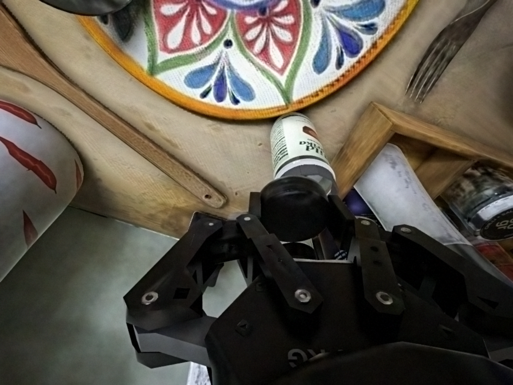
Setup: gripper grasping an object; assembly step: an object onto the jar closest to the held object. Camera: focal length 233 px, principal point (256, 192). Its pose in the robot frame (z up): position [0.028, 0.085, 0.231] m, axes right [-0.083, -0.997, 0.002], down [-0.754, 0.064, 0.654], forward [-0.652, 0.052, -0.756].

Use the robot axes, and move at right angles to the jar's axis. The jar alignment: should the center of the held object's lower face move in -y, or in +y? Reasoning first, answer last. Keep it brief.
Move right ≈ 12.1 mm, along [0.18, -0.98, 0.00]
Move away from the camera ≈ -0.2 mm, along [-0.98, -0.18, 0.00]
y: 12.1 × -0.98 + -0.2 × -0.18 = -11.8 mm
=> -y
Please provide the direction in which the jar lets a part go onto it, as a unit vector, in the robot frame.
[0.00, 0.00, -1.00]
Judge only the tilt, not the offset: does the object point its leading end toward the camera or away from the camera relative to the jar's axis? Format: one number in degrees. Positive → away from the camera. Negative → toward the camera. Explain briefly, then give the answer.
If it were straight, the object would be seen about 44° from end-on
It's seen about 42° from end-on
Its back end leans 44 - 42 = 2° toward the camera, so its leading end points away from the camera
=> 2
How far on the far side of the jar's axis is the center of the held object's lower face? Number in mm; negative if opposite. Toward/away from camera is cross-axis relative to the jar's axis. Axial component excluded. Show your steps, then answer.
Leading end at (291, 203), jar at (307, 198)
Gap along the axis ≈ 2.5 mm
Pushed straight on, it lands at (291, 201)
Its miss has a component of 0.2 px away from the camera
Scale that way ≈ 0.98 px/mm
Offset = 0.2 / 0.98 = 0.2 mm
=> 0.2
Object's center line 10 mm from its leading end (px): (293, 213)
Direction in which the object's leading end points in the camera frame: [0.01, -0.62, 0.78]
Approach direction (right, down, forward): [0.00, -0.65, 0.76]
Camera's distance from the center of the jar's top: 17.6 cm
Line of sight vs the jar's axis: 44 degrees
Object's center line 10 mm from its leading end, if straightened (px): (293, 213)
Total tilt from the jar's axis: 2 degrees
